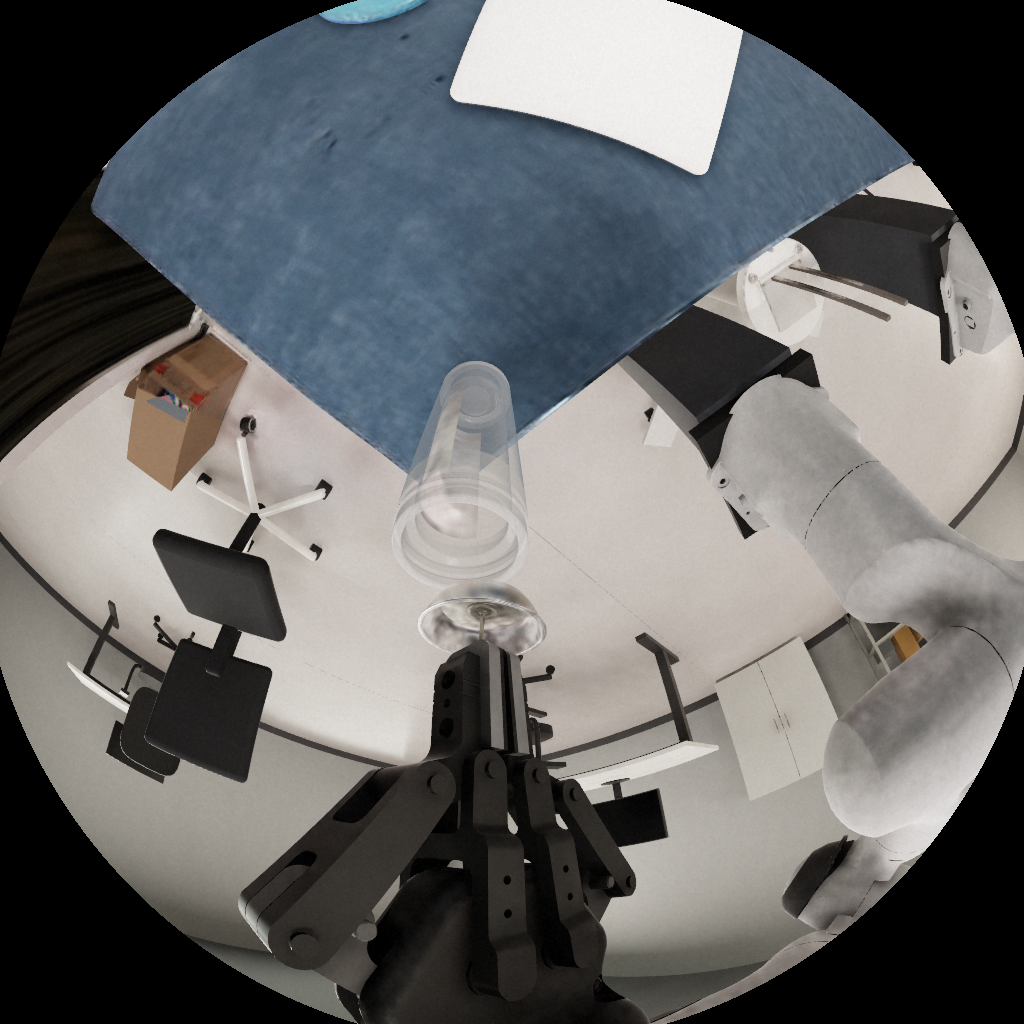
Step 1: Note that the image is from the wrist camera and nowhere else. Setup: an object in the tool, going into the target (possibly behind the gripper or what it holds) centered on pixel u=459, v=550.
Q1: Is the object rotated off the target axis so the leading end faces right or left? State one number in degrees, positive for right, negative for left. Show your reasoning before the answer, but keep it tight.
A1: Leading end at (483, 600)
10 mm back along its center line: (482, 622)
If it were straight, that would be at (484, 621)
The difference has a component of 1.7 px left
At about 2.69 px/mm, that's 1.7 / 2.69 = 0.6 mm
Its back end leans asin(0.6 / 10) = 3° that way, so its leading end points right
=> 3
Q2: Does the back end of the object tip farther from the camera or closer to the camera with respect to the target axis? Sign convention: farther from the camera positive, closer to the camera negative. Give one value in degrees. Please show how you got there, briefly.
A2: If it were straight, the object would be seen about 54° from end-on
It's seen about 57° from end-on
Its back end leans 57 - 54 = 3° farther from the camera, so its leading end points closer to the camera
=> 3
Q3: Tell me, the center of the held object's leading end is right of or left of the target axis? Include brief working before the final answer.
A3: Leading end at (483, 600), target at (459, 550)
Gap along the axis ≈ 28.9 mm
Pushed straight in, it lands at (483, 547)
Its miss has a component of 23.9 px right
Scale that way ≈ 2.25 px/mm
Offset = 23.9 / 2.25 = 10.6 mm
=> Right
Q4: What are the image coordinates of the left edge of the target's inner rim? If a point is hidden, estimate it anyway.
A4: (400, 548)
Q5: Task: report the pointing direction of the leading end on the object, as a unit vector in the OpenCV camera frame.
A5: [0.01, -0.69, 0.73]
